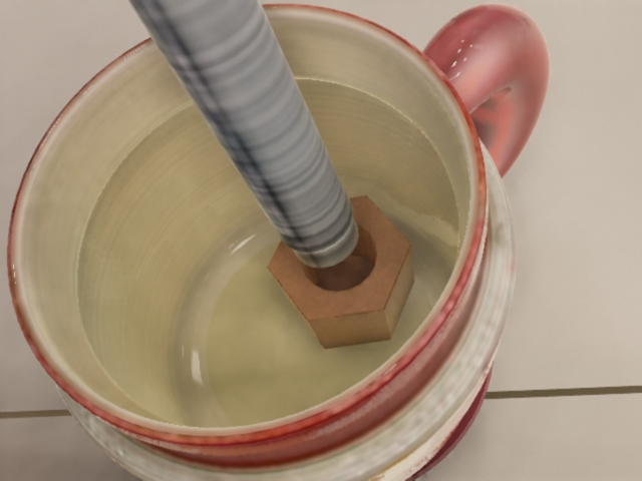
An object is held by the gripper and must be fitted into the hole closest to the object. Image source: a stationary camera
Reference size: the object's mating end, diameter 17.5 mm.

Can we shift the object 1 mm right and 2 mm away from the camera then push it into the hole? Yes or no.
No. Tilt the object's upper end 5° right and 12° toward the camera, pivoting on its bottom. Then make that move, and push it straight in.
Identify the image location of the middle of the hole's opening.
(338, 255)
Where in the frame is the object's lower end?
(328, 243)
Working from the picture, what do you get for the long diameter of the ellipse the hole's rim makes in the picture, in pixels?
77
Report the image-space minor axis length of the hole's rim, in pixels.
69
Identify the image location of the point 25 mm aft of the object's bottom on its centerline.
(291, 176)
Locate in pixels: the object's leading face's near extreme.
(336, 268)
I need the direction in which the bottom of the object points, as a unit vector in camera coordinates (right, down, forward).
[0.31, 0.56, 0.77]
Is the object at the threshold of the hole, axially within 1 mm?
No
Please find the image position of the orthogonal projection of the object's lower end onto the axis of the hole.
(331, 236)
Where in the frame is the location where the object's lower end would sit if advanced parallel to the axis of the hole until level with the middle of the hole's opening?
(335, 262)
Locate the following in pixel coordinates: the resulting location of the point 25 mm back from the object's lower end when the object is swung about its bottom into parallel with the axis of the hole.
(309, 191)
